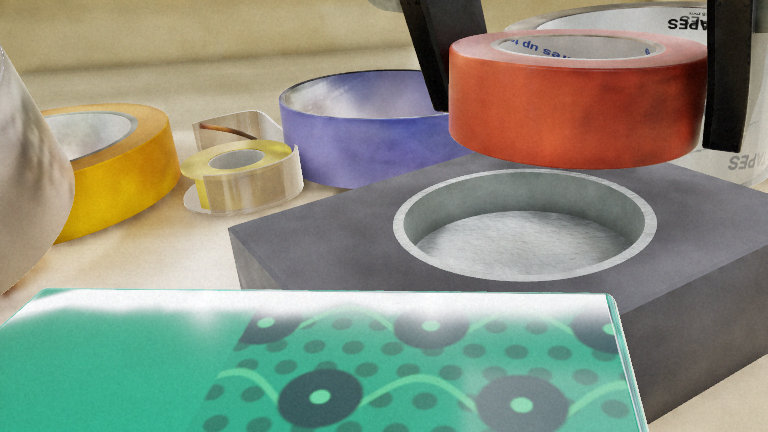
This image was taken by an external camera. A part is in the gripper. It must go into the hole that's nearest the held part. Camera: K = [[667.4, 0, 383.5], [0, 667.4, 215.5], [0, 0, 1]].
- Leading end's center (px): (568, 131)
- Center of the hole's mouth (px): (519, 215)
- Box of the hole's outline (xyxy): [403, 172, 644, 274]
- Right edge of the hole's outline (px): (644, 216)
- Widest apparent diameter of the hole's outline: 241 px
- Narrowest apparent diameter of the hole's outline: 102 px
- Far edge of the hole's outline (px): (523, 171)
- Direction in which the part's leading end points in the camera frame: [0.02, 0.92, 0.39]
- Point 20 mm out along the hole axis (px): (519, 133)
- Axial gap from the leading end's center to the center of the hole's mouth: 19 mm
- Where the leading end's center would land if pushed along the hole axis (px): (566, 206)
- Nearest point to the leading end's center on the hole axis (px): (519, 139)
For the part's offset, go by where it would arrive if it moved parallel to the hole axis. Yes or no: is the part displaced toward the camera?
No
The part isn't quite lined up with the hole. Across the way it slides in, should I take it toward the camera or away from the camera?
toward
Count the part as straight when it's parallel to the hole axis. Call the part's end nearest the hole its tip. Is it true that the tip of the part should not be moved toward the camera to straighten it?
Yes
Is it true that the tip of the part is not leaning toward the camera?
No
